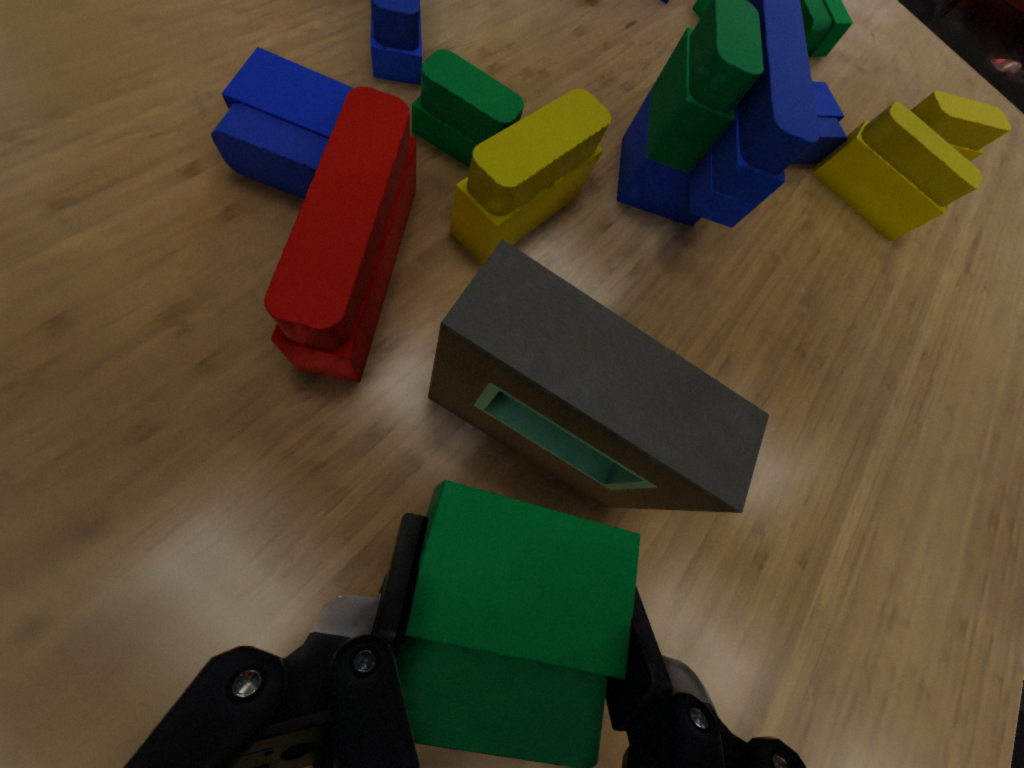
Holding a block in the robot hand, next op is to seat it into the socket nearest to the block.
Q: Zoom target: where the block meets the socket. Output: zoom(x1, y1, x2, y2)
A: zoom(280, 220, 820, 760)
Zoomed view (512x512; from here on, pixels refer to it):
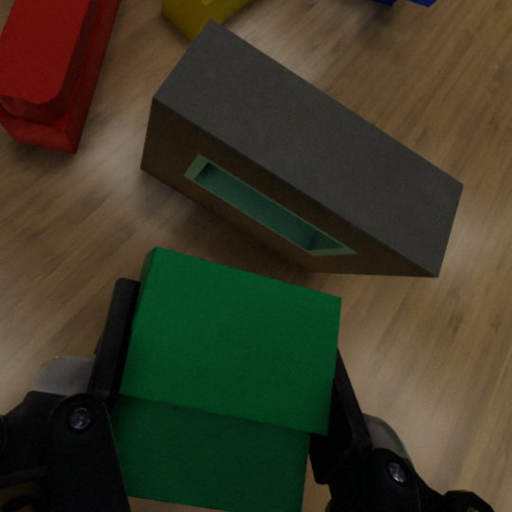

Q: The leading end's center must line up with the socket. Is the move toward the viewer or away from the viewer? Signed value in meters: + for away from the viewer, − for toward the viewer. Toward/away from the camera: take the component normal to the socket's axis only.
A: 0.0205

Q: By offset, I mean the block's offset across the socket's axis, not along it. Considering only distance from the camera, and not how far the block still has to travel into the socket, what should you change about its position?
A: Move it farther from the camera

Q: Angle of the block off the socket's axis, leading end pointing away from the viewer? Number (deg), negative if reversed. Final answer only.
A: -1

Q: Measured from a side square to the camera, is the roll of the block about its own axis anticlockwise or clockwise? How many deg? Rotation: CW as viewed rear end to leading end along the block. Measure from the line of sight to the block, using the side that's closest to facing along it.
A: 18 degrees clockwise

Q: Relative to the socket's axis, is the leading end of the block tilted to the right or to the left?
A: left

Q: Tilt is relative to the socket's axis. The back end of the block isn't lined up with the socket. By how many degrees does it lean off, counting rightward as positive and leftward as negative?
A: +15°
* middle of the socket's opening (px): (262,211)
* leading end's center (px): (238,274)
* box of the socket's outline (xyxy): [193, 161, 344, 250]
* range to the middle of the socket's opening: 16.1 cm
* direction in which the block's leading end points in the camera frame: [0.23, -0.90, 0.38]
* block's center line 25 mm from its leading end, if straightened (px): (202,345)
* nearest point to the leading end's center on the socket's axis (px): (229,277)
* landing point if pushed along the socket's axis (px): (275,199)
